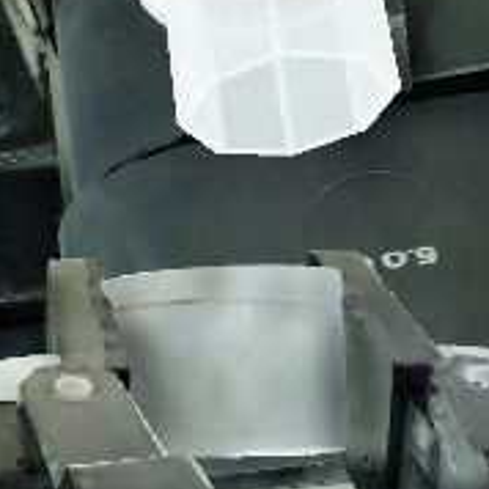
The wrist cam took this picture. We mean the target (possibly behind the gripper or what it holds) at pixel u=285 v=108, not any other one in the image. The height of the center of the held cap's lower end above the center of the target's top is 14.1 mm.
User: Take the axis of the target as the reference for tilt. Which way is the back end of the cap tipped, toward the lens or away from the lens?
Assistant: Away from the lens

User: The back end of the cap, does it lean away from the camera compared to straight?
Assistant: Yes

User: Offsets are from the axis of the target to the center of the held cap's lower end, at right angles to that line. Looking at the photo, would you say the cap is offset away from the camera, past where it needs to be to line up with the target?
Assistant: Yes

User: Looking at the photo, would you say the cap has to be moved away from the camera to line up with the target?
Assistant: No

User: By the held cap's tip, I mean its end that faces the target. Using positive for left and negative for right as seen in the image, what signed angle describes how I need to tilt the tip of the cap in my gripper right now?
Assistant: 4°

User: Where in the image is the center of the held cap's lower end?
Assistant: [216, 278]

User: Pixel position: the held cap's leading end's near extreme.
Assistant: [207, 261]

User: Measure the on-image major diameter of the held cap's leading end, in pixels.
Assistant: 242 px

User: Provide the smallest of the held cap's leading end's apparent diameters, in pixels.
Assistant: 30 px

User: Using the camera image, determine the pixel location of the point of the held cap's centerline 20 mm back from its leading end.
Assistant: [227, 428]

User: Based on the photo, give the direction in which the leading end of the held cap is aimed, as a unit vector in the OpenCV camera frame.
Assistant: [-0.03, -0.99, 0.16]

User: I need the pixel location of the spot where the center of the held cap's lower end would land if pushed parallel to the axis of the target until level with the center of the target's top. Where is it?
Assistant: [204, 185]

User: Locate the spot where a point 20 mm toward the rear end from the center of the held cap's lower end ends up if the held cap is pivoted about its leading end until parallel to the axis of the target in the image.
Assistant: [235, 423]
